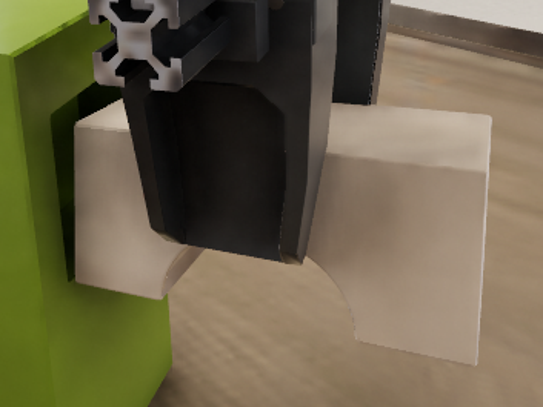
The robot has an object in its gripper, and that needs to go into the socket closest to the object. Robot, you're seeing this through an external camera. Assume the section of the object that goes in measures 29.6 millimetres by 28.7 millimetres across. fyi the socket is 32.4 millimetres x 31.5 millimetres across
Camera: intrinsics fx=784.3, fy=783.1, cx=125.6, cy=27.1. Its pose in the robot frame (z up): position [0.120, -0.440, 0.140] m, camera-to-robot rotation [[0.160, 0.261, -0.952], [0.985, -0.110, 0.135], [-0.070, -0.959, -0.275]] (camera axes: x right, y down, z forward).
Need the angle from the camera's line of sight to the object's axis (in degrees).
64.5
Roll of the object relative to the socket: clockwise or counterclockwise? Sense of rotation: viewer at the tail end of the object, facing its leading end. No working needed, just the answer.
Clockwise
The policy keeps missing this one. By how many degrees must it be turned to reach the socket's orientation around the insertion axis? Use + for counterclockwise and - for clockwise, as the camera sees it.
8.2°
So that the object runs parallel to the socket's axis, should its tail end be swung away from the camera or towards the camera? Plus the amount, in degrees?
0.3° towards
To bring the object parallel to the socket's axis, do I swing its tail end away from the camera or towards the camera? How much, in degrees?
0.3° towards
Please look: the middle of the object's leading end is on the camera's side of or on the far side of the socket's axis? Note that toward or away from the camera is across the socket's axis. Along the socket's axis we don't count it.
Far side
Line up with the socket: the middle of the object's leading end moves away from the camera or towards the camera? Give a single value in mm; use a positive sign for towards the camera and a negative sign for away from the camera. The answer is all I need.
2.2
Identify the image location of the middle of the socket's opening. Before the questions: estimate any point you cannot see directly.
(103, 160)
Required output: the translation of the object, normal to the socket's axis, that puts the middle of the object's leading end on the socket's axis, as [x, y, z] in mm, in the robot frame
[0.5, -0.4, 3.4]
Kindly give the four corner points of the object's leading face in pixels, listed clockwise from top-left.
(68, 121), (142, 84), (144, 220), (73, 283)
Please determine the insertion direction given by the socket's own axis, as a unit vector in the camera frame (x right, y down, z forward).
[-0.90, -0.06, 0.44]
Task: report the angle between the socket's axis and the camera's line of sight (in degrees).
63.6
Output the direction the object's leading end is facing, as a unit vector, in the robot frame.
[-0.57, -0.82, -0.01]
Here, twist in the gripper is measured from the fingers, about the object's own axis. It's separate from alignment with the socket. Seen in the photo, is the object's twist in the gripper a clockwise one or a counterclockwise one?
It's a clockwise twist.
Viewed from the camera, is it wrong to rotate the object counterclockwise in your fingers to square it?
No
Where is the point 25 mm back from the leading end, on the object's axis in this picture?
(241, 195)
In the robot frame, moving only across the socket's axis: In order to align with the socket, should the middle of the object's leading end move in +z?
Yes
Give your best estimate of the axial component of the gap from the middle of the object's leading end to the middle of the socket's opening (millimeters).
0.9
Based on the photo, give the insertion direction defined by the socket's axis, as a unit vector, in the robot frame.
[-0.57, -0.82, 0.00]
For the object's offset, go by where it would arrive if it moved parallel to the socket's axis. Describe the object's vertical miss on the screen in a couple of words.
Too far down
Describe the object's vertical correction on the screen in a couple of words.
Move it up
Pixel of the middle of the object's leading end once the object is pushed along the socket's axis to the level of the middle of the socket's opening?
(106, 175)
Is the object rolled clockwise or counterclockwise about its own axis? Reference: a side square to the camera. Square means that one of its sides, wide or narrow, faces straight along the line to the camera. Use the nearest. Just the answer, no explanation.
Counterclockwise
